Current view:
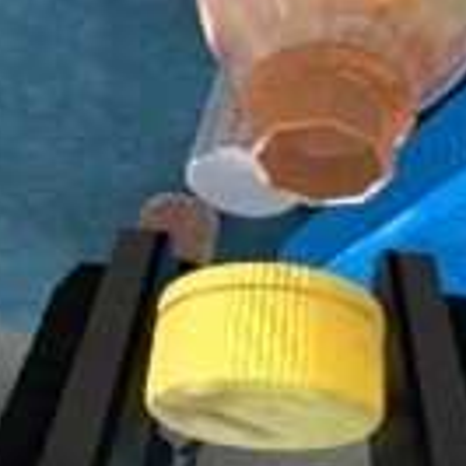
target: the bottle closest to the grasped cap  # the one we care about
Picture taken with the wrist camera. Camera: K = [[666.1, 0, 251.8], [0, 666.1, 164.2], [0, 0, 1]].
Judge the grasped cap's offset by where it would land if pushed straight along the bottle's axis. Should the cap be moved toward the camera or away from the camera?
away from the camera

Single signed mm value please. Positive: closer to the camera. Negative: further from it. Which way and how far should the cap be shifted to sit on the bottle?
-6

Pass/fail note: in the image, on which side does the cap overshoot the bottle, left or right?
Left

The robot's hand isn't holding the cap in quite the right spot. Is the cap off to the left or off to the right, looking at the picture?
It's off to the left.

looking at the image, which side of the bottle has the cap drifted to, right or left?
left

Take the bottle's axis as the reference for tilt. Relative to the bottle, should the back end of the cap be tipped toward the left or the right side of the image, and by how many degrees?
Toward the left side, 5 degrees

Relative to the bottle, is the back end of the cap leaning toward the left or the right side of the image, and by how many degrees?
Toward the right side, 5 degrees
